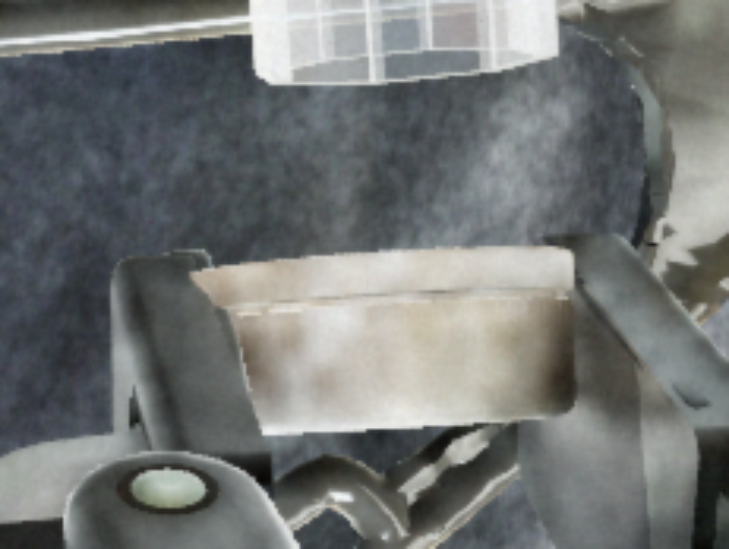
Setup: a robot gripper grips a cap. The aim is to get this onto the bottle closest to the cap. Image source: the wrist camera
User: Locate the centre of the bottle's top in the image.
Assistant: (403, 65)
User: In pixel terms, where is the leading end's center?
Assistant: (375, 263)
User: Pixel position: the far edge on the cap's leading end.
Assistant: (377, 274)
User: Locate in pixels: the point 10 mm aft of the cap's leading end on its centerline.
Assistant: (384, 399)
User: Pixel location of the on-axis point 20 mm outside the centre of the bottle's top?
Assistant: (422, 320)
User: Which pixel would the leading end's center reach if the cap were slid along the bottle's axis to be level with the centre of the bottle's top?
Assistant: (361, 80)
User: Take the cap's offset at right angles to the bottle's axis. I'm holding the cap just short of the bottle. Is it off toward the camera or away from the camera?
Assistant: It's off toward the camera.
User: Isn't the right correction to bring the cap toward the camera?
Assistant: No
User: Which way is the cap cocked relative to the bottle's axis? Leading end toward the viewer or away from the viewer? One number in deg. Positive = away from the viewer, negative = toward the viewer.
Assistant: 14
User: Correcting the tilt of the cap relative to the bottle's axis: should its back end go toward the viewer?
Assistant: No
